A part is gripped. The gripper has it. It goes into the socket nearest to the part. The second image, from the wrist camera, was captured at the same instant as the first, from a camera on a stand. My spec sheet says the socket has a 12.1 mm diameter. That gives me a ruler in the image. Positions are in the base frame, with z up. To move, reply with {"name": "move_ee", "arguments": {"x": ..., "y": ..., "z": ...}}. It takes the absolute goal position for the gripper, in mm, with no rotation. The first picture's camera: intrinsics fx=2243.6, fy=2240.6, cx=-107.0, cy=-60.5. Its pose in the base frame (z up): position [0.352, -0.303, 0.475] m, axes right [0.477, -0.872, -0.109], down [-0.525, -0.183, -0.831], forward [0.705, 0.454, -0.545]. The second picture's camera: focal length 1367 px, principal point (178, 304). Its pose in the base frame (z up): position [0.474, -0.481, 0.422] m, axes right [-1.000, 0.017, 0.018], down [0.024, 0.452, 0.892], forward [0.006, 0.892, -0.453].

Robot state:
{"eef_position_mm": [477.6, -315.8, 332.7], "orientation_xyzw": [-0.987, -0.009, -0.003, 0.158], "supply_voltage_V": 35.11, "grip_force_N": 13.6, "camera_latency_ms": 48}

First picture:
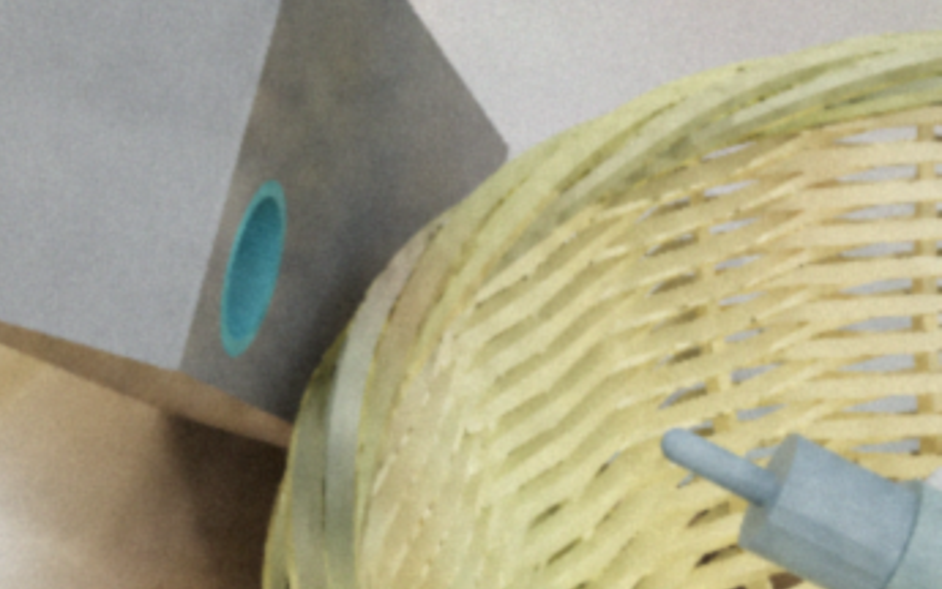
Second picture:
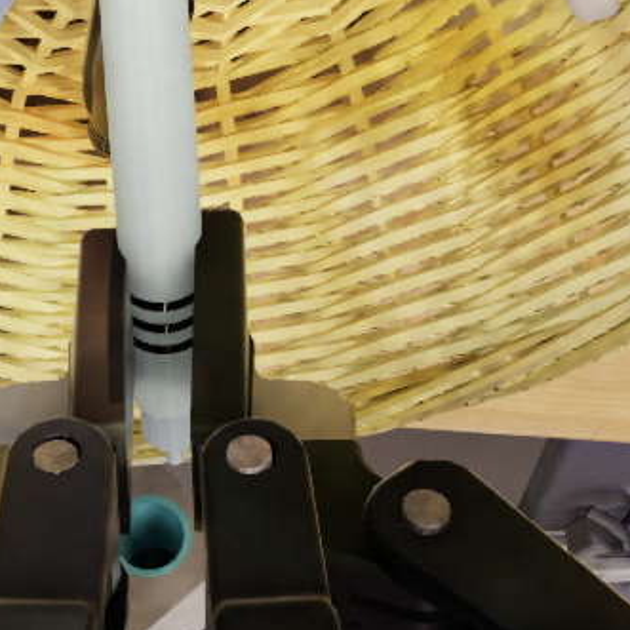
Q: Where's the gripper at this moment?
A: [477.6, -315.8, 332.7]

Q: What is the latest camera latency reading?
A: 48 ms

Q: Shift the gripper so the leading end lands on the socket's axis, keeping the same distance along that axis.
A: {"name": "move_ee", "arguments": {"x": 482.8, "y": -315.8, "z": 333.7}}
